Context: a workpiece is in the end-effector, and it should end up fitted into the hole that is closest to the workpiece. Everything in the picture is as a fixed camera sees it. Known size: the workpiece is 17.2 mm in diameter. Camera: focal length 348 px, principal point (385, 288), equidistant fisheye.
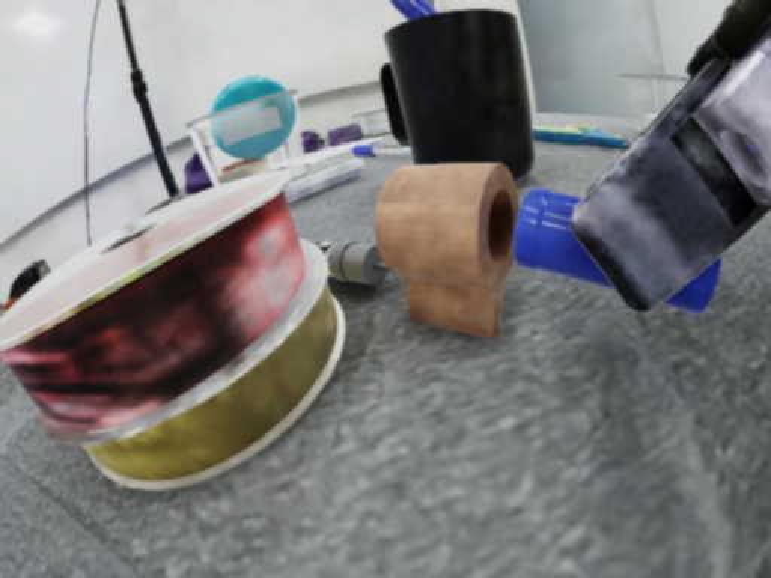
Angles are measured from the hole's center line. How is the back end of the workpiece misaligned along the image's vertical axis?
Tilted down

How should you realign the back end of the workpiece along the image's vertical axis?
Tilt it up

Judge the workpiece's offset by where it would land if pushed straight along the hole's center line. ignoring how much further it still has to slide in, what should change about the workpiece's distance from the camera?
make it farther

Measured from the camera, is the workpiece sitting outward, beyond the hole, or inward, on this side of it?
Inward
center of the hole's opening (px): (502, 227)
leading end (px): (525, 226)
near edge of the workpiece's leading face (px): (514, 225)
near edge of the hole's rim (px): (488, 226)
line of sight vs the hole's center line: 71°
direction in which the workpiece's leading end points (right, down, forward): [-0.79, -0.26, 0.55]
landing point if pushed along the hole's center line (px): (494, 224)
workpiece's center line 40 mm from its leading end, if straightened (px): (711, 250)
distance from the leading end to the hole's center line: 6 mm
